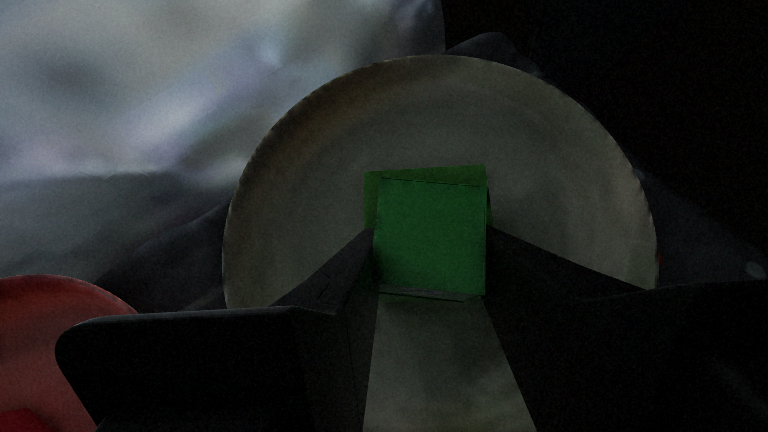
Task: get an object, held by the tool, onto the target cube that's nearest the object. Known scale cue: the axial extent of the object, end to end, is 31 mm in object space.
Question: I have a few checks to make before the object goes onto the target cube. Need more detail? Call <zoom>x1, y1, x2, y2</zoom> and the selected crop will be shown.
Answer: <zoom>310, 80, 620, 390</zoom>
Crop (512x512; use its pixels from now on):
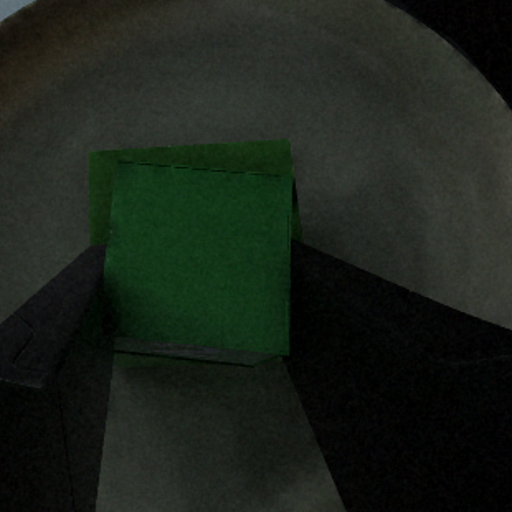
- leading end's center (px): x=185, y=288
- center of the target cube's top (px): x=194, y=239
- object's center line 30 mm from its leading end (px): x=198, y=252
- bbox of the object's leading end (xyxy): [106, 215, 258, 368]
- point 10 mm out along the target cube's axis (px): x=195, y=226
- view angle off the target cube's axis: 17°
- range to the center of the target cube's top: 13.1 cm
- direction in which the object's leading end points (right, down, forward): [0.03, 0.31, 0.95]
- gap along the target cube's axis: 3.6 mm
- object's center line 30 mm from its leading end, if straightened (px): x=185, y=250
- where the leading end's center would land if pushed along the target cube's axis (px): x=184, y=291

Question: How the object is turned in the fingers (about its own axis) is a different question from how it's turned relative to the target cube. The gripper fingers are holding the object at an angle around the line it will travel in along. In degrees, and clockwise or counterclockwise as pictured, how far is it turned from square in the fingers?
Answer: 9 degrees, clockwise

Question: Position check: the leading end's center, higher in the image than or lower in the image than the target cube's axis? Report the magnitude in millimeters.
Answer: lower, 12.2 mm

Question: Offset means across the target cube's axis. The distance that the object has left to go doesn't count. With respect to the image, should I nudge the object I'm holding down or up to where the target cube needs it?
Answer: up

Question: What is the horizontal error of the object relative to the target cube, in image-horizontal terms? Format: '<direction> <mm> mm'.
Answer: left 2.6 mm

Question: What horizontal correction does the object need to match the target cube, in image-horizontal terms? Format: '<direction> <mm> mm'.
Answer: right 2.6 mm

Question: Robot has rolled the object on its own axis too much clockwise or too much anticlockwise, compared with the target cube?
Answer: clockwise
